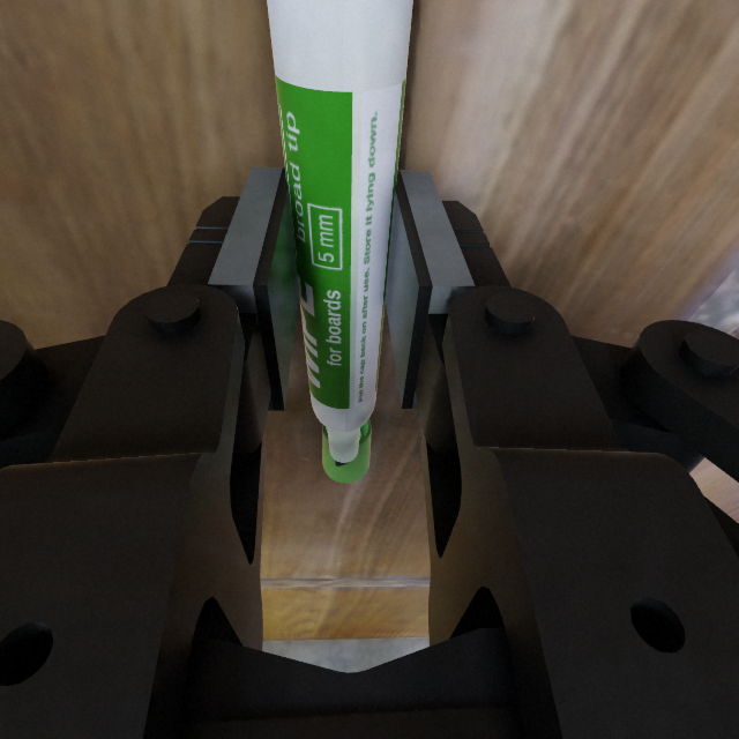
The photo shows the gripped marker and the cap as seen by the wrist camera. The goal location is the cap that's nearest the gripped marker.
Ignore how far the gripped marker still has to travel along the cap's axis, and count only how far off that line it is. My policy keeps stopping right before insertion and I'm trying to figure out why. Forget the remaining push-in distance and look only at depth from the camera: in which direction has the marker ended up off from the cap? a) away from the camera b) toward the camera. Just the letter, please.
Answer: b
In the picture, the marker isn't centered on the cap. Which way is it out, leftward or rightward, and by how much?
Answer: Leftward, 1.7 mm
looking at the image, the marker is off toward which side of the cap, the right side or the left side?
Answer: the left side
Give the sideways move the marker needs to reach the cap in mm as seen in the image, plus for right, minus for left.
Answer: +1.7 mm
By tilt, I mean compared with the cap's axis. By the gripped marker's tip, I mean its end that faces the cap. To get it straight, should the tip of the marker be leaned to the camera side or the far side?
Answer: Lean it 4° to the far side.
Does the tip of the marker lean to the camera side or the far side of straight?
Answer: It leans to the camera side, by 4°.
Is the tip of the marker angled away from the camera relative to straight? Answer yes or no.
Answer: no
